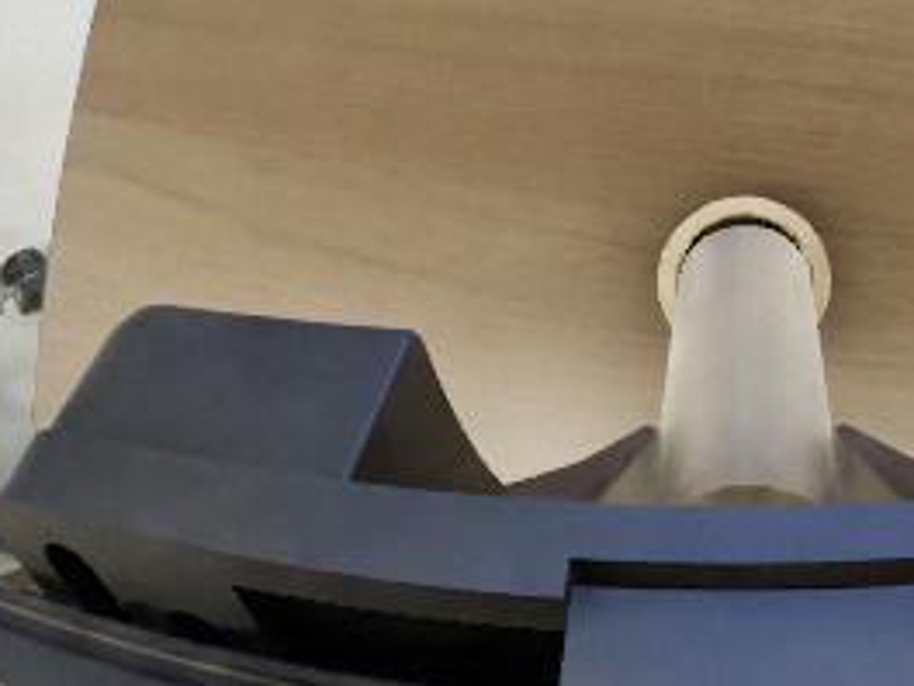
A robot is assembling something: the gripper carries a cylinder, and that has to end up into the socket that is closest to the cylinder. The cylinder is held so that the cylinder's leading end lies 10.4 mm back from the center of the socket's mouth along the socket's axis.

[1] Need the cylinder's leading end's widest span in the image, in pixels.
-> 131 px
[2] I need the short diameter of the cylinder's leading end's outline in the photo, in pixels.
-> 114 px
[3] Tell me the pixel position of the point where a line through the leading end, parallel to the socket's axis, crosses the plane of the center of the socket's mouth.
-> [744, 282]
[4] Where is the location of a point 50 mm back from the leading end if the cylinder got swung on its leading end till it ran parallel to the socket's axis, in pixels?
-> [750, 291]
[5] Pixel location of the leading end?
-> [745, 283]
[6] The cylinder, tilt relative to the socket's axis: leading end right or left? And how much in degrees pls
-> Right, 1°
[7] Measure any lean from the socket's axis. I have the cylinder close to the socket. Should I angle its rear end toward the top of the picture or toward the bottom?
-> Top
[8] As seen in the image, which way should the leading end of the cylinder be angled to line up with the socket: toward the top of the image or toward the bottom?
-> bottom
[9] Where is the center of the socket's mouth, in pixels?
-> [744, 281]
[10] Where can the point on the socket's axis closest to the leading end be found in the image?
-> [745, 282]
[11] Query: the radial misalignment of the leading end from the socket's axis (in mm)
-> 0 mm
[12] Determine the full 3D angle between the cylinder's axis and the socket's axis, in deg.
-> 26°
